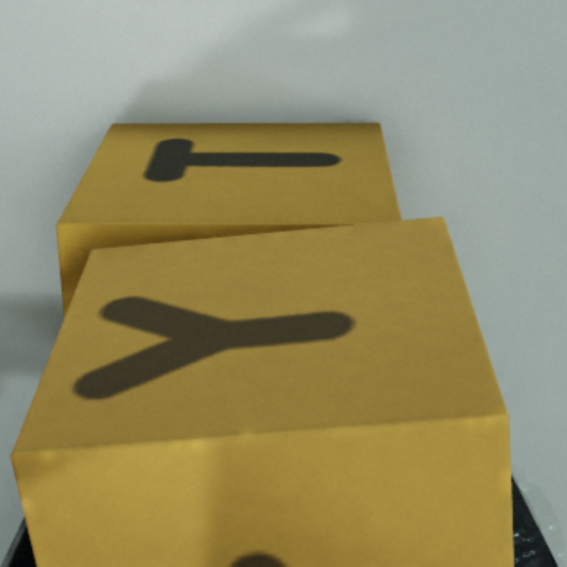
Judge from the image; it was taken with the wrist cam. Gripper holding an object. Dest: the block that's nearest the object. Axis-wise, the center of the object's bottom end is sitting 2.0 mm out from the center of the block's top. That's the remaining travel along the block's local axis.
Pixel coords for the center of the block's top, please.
(231, 377)
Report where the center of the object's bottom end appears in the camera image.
(283, 384)
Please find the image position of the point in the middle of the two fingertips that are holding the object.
(281, 456)
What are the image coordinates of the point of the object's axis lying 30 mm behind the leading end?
(282, 514)
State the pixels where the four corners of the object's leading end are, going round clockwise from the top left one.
(90, 248), (444, 215), (459, 508), (144, 531)
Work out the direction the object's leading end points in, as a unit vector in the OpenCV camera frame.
[0.04, -0.39, 0.92]
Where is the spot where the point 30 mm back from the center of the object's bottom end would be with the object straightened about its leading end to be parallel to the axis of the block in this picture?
(279, 510)
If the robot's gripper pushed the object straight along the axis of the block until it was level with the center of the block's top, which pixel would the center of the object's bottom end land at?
(284, 377)
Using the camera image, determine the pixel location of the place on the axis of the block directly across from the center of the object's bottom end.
(231, 384)
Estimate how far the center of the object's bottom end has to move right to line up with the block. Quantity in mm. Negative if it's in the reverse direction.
-8
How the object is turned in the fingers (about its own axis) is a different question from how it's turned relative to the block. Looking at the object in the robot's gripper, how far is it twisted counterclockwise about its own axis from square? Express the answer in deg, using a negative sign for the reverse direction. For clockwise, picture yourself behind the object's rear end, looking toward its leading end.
5
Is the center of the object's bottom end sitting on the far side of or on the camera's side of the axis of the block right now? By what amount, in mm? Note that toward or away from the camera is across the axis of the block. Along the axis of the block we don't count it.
camera's side, 1 mm
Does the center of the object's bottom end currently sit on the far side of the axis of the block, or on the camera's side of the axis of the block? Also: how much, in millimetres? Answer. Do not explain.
camera's side, 1 mm
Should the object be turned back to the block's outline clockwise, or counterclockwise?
clockwise
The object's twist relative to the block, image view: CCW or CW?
CCW
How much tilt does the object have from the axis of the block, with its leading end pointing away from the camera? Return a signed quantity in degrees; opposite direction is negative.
-1
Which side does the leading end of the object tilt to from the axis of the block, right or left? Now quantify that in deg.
left, 1 deg
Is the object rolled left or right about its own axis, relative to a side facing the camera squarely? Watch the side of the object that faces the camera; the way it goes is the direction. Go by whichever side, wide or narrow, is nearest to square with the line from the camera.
left
